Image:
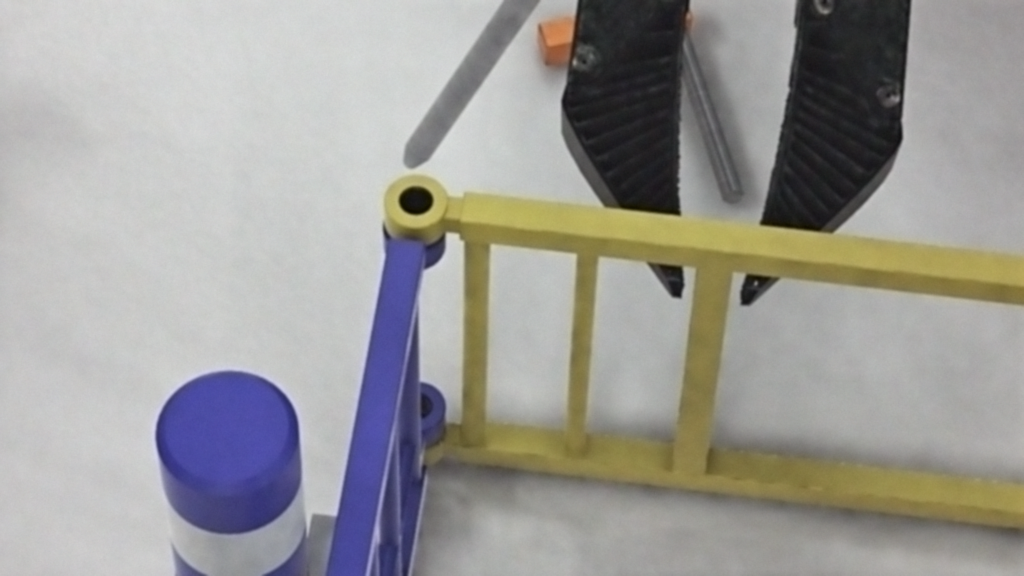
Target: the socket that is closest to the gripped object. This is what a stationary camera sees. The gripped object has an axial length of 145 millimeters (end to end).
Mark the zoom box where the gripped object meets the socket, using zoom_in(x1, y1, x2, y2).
zoom_in(240, 80, 490, 330)
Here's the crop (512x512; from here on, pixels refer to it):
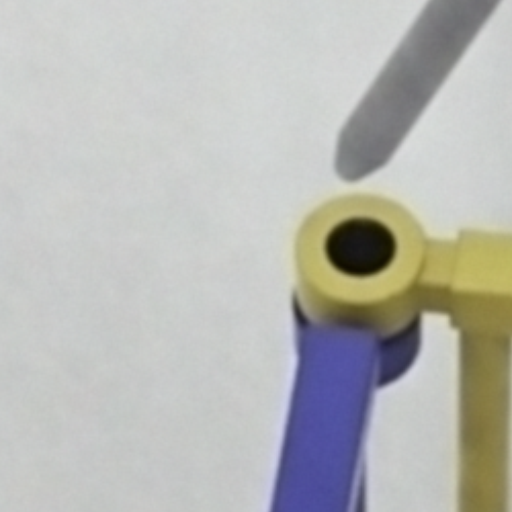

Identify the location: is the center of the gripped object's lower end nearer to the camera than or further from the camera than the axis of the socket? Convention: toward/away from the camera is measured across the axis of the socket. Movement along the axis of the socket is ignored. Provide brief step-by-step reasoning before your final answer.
Leading end at (348, 168), socket at (360, 247)
Gap along the axis ≈ 27.2 mm
Pushed straight in, it lands at (351, 312)
Its miss has a component of 64.8 px nearer to the camera
Scale that way ≈ 7.96 px/mm
Offset = 64.8 / 7.96 = 8.1 mm
=> nearer

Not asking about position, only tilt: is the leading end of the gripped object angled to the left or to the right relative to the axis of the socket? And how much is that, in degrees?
left, 20°
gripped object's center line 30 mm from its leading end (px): (450, 21)
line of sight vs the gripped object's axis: 36°
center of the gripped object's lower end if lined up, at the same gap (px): (358, 102)
